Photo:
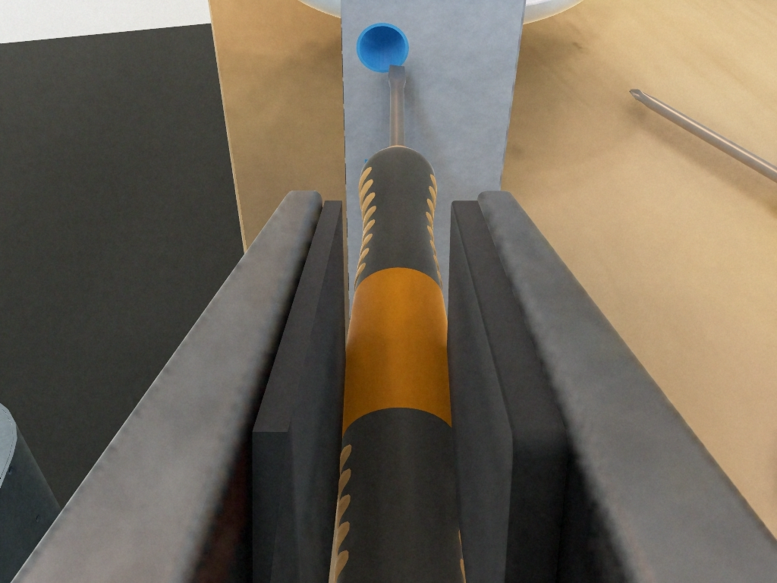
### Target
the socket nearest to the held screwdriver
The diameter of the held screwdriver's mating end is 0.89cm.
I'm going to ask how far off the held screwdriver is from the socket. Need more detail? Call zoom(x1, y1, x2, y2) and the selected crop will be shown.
zoom(320, 0, 480, 160)
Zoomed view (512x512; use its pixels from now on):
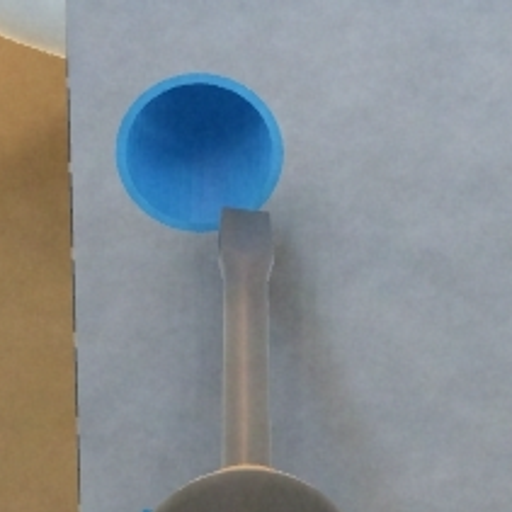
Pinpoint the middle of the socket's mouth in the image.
(199, 154)
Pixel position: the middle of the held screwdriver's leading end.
(245, 214)
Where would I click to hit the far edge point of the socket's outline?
(198, 223)
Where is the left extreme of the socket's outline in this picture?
(125, 152)
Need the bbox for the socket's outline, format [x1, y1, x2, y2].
[125, 83, 273, 223]
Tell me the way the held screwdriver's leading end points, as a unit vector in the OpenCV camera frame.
[0.00, -0.67, 0.74]
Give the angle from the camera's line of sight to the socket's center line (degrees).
26°
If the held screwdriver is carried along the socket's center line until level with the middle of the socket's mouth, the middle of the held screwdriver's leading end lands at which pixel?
(245, 191)
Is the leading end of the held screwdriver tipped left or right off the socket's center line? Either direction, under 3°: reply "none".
none
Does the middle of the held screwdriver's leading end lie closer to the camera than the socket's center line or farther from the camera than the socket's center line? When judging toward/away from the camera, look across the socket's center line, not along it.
farther
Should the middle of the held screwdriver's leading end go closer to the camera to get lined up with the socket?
yes
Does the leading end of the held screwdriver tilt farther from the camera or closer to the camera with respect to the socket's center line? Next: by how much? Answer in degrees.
farther, 1°
